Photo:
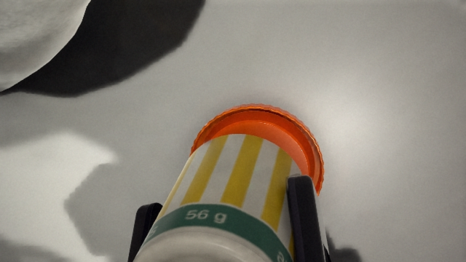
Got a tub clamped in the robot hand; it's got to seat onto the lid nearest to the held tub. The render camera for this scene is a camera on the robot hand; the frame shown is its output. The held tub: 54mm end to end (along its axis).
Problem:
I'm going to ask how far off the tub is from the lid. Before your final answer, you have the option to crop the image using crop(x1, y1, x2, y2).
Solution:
crop(90, 22, 330, 262)
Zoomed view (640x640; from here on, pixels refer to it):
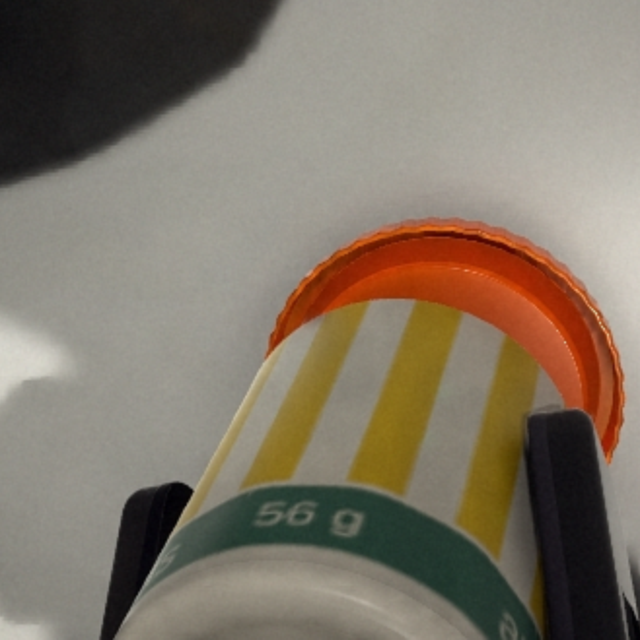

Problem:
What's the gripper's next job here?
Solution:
Move the tub 2.7 mm right and 5.2 mm toward the camera. Then guide it straight on.
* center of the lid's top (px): (438, 403)
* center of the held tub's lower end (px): (404, 460)
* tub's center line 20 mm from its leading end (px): (377, 541)
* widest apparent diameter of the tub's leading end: 343 px
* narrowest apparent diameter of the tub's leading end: 301 px

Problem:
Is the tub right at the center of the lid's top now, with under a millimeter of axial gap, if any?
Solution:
no
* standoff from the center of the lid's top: 8.7 mm
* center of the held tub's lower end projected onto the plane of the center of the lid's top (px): (412, 430)
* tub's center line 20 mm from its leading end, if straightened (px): (382, 545)
